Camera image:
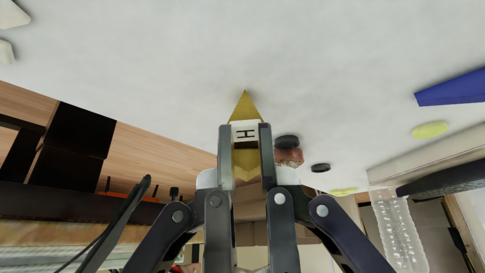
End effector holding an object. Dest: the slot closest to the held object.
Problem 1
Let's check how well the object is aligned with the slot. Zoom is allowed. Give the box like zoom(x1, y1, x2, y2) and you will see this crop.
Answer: zoom(200, 90, 300, 190)
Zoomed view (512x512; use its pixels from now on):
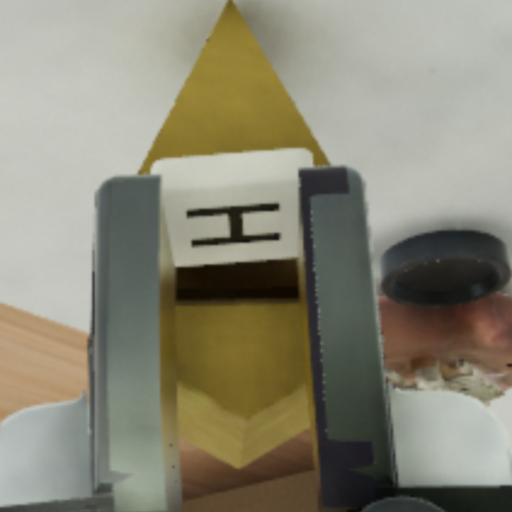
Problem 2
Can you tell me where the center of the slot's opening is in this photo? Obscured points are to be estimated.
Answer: (240, 277)
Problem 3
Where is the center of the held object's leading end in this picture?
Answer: (239, 248)
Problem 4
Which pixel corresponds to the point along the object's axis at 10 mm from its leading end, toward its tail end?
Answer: (235, 208)
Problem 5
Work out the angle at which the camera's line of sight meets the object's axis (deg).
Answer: 30
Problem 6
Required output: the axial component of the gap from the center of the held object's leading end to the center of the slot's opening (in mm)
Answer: 16.1
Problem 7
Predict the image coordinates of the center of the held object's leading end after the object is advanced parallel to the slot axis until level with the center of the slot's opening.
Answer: (234, 299)
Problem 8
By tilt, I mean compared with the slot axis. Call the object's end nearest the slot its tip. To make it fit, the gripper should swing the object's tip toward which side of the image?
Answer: Left
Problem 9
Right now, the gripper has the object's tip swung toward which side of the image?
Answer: Right
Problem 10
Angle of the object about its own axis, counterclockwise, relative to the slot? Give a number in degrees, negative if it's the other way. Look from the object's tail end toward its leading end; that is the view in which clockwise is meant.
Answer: 2
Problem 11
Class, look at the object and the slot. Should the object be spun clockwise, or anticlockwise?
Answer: clockwise
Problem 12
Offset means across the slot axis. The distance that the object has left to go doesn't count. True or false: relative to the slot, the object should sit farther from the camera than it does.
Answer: True
